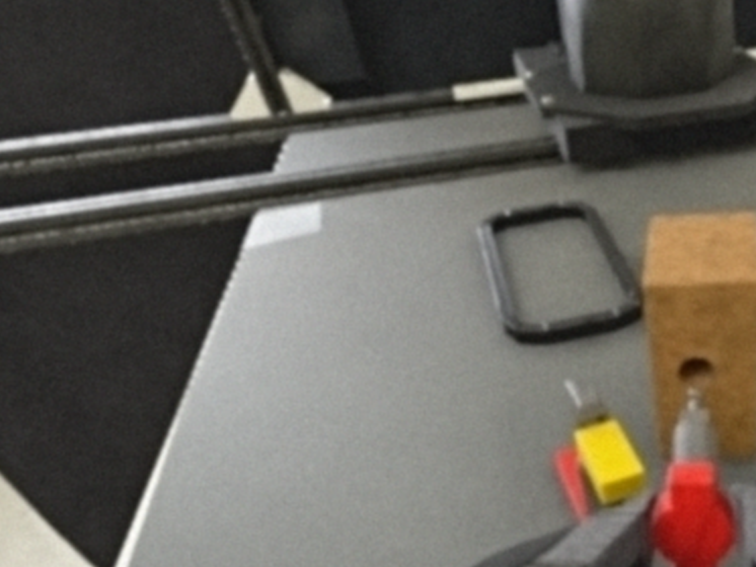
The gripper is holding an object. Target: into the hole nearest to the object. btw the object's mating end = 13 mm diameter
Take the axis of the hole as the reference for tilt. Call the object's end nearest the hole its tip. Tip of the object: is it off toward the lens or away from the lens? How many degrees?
Away from the lens, 12°
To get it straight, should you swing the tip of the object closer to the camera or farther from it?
closer
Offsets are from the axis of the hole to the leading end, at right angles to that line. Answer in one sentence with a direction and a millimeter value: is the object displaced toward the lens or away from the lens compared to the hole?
It is displaced 2 mm toward the lens.
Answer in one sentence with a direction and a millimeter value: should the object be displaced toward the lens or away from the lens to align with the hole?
It should be displaced 2 mm away from the lens.
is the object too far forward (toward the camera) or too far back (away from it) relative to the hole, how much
too far forward, 2 mm
